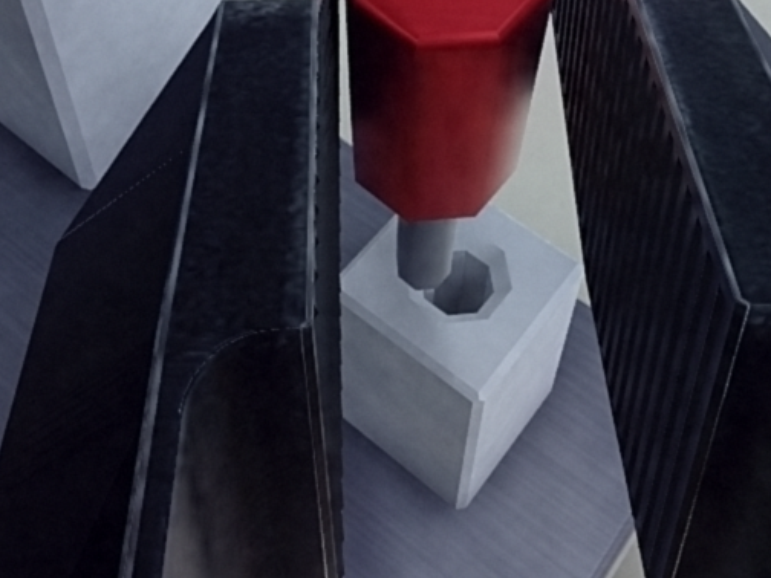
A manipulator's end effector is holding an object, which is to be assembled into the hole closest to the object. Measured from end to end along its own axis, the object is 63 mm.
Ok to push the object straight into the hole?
No. Swing the object's top 8° away from the camera, pivoting on its bottom. Shift the object 4 mm right and 6 mm away from the camera. Then slide it straight in.
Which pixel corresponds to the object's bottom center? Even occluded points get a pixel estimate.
(421, 280)
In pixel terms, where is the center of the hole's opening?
(457, 274)
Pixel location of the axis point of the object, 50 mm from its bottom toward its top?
(439, 54)
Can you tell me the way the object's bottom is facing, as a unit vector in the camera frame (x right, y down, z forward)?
[0.01, 0.58, 0.81]
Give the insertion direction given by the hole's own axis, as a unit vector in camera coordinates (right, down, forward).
[0.00, 0.69, 0.72]
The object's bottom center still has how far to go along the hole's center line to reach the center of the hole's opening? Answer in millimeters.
8 mm
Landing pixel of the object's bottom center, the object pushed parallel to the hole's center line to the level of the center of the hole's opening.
(419, 312)
